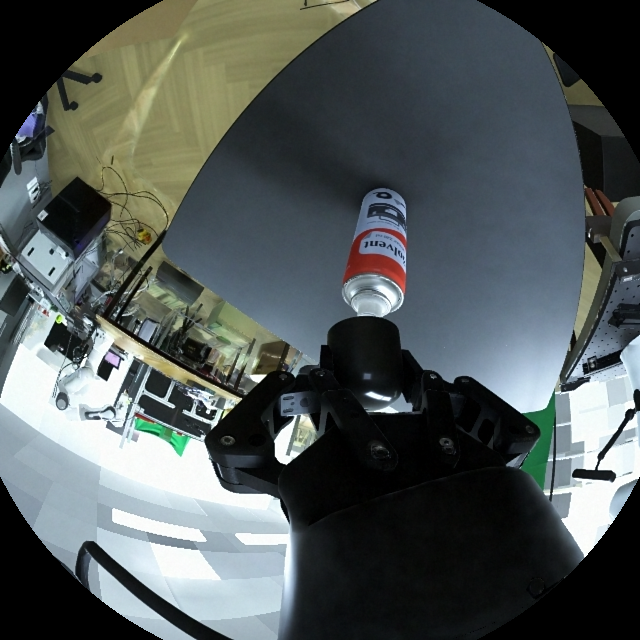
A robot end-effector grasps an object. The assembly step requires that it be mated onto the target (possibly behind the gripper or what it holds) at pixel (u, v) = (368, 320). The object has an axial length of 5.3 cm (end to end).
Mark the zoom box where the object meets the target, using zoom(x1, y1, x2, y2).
zoom(300, 280, 440, 420)
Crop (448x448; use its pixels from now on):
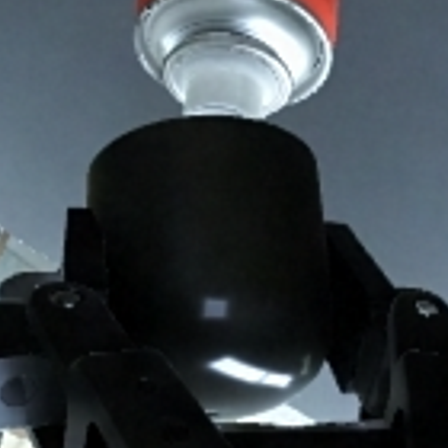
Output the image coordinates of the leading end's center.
(202, 180)
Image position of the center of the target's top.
(219, 128)
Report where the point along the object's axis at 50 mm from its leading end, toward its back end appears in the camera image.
(209, 398)
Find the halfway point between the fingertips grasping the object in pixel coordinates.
(201, 249)
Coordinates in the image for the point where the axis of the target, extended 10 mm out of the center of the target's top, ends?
(212, 164)
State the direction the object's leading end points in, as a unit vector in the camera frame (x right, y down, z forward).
[0.05, -0.83, 0.56]
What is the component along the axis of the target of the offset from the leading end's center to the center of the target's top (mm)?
14.6 mm
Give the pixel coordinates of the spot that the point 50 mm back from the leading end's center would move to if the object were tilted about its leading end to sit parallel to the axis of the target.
(159, 396)
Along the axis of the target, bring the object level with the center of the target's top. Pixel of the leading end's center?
(212, 126)
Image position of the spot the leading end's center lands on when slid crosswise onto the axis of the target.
(209, 182)
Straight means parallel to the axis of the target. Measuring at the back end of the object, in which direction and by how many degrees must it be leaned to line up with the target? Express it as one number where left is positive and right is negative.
+11.3°
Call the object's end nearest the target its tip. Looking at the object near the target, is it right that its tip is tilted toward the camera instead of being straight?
No
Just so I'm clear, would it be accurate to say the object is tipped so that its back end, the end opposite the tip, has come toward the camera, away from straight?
Yes
